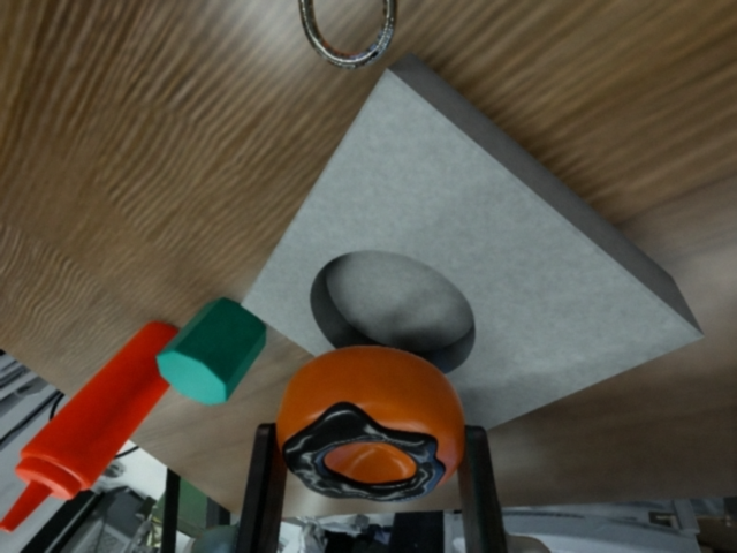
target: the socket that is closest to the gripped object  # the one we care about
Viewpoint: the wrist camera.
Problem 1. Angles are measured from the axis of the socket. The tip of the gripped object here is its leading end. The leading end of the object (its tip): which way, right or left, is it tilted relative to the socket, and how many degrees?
Left, 14.9°
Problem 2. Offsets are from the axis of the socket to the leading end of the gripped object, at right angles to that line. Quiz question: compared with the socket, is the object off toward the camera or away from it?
Away from it
